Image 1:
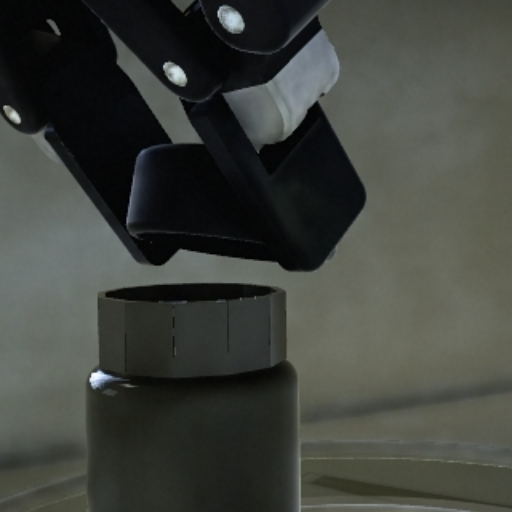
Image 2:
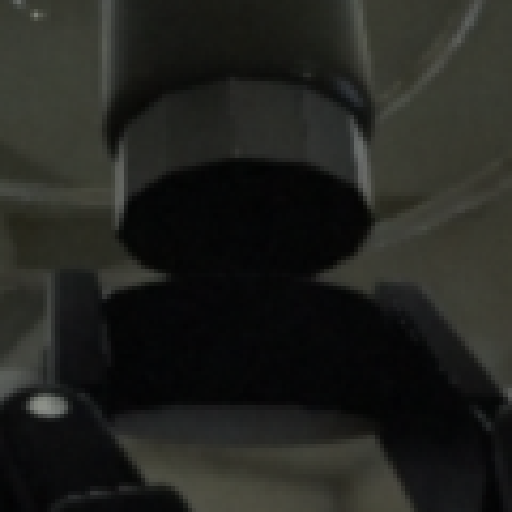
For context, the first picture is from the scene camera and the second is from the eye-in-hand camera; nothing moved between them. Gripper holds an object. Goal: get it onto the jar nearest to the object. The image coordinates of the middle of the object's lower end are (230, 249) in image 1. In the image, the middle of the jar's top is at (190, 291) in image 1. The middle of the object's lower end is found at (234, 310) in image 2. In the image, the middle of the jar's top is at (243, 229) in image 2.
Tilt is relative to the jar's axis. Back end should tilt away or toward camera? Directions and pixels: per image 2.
toward

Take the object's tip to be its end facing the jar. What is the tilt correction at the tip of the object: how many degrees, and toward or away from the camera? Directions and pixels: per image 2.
12° away from the camera

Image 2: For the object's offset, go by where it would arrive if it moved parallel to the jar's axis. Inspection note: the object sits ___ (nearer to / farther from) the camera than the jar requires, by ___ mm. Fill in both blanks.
Farther from, 9.9 mm

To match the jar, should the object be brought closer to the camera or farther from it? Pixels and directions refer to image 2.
Closer

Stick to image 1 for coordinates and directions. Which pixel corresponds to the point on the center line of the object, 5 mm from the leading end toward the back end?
(233, 224)

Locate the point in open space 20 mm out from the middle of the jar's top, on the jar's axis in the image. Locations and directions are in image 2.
(252, 357)

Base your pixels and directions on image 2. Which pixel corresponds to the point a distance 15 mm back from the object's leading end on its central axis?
(237, 413)

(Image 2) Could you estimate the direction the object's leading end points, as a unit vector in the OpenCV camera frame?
[0.03, -0.91, 0.41]

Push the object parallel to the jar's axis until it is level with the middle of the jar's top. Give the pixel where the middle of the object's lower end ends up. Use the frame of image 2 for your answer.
(231, 263)

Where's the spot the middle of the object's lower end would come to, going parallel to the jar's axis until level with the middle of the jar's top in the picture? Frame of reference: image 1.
(230, 287)

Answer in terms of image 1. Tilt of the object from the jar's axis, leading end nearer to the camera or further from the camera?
nearer

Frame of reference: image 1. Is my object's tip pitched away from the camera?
No.
